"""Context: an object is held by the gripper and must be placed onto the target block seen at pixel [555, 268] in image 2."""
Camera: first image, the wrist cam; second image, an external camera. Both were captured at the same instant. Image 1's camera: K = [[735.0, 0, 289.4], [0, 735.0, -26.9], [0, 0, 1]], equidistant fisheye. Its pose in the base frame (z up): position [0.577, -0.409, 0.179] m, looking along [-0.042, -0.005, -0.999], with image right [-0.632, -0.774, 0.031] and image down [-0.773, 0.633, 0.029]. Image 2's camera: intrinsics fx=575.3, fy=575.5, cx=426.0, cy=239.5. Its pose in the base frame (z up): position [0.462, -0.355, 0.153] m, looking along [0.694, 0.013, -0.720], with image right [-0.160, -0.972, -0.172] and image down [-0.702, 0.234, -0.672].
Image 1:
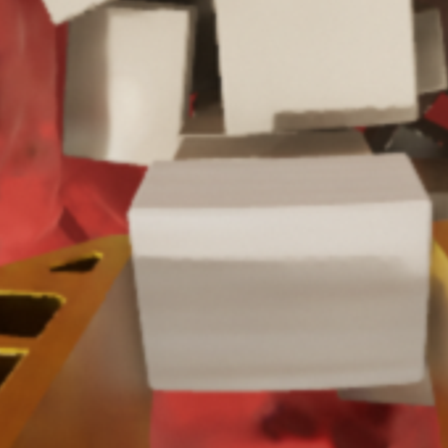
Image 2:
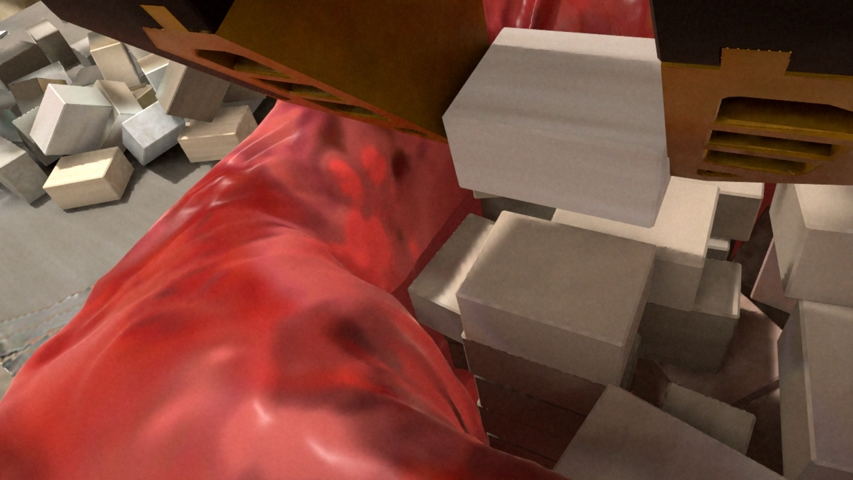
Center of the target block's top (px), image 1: [275, 229]
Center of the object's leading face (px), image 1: [281, 244]
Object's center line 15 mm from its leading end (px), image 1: [283, 297]
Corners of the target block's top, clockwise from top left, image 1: [168, 160], [374, 151], [376, 291], [180, 300]
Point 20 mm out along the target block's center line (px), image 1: [276, 277]
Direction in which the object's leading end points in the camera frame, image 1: [-0.02, -0.10, 0.99]
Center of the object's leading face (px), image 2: [573, 156]
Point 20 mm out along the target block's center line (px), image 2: [554, 200]
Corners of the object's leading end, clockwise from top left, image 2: [512, 99], [690, 123], [652, 231], [458, 188]
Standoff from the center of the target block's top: 2.5 cm
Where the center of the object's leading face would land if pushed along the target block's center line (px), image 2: [571, 244]
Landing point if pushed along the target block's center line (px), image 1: [279, 190]
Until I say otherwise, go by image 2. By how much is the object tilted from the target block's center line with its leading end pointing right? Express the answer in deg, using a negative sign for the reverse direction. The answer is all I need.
2.1
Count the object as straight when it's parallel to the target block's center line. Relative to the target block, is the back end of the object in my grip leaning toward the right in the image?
No
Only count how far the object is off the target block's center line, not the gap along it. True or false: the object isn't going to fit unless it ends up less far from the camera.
True
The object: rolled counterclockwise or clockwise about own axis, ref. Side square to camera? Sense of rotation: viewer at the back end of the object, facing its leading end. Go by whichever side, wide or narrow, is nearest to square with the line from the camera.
Clockwise
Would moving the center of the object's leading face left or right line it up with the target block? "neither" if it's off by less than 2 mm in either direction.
Left
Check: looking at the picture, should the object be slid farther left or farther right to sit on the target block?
Farther left
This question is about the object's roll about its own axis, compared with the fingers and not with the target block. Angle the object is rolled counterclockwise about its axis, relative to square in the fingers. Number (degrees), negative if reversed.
-1.2
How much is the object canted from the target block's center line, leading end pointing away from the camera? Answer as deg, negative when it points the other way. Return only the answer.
3.8
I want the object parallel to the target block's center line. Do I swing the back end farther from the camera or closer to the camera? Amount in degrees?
Farther, 3.8°
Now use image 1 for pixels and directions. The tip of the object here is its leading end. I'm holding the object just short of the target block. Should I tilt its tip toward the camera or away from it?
Away from the camera.
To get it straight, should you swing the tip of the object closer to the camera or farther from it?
farther
